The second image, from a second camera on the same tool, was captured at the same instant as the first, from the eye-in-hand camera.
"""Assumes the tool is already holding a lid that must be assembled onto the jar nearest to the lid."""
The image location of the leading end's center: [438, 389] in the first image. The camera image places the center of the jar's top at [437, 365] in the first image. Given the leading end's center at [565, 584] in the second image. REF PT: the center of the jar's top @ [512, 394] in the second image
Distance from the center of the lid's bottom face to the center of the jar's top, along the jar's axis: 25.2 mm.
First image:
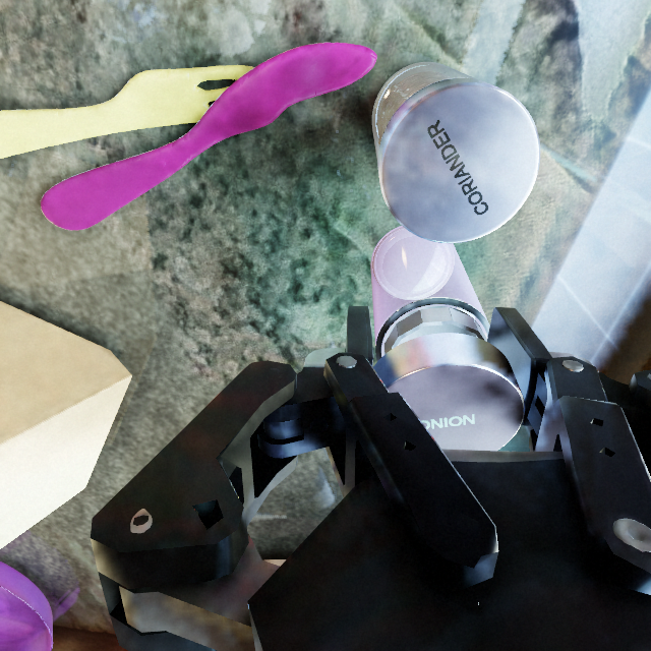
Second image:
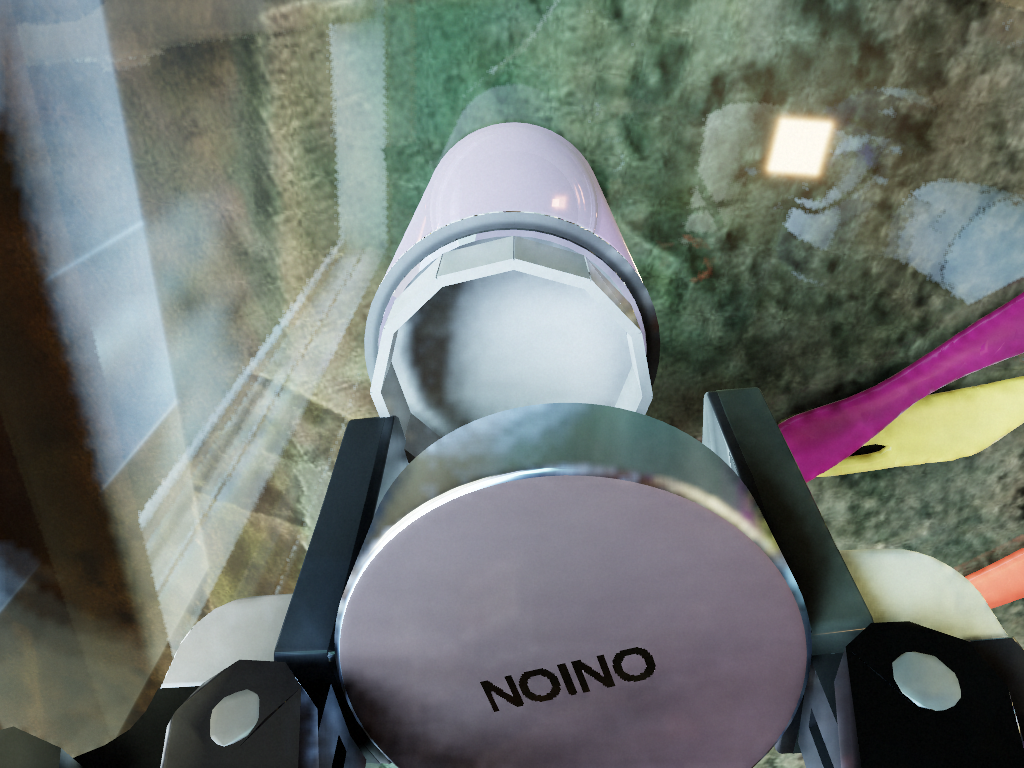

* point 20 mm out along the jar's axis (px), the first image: [446, 403]
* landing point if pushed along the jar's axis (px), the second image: [553, 450]
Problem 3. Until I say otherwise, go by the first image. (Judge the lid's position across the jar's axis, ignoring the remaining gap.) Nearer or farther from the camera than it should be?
nearer
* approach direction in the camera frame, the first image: [0.06, -0.52, 0.85]
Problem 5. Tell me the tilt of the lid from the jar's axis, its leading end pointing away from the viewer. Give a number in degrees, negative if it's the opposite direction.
-6
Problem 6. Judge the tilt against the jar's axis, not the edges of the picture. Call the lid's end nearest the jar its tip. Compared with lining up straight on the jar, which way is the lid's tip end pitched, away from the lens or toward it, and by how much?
Toward the lens, 6°
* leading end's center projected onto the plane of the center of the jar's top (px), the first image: [427, 342]
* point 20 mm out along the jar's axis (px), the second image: [511, 487]
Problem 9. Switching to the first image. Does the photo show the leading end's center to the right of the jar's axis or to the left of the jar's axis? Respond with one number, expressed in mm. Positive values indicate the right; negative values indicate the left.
-1.7
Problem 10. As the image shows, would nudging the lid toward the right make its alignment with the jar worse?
No
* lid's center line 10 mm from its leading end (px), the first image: [443, 414]
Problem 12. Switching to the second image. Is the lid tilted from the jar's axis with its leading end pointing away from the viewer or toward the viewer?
away
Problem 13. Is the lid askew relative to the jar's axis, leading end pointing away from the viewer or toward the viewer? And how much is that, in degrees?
away, 6 degrees
